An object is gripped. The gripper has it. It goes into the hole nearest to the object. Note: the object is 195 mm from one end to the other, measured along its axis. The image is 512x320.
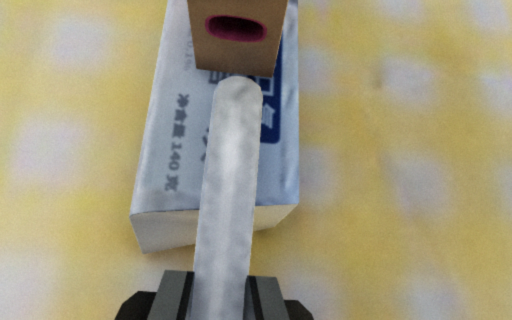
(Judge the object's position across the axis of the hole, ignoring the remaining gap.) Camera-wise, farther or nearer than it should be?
Farther
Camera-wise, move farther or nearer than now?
Nearer
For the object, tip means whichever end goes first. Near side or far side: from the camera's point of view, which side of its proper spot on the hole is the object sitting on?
Far side
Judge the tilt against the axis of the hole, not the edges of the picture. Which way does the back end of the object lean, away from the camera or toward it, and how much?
Away from the camera, 5 degrees.
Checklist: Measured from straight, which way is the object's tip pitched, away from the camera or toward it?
The tip is pitched 5° toward the camera.
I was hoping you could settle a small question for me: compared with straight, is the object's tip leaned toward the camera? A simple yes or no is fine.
Yes
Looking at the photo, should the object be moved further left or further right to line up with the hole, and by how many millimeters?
Further left, 3.2 mm
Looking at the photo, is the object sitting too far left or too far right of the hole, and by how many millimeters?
Too far right, 3.2 mm
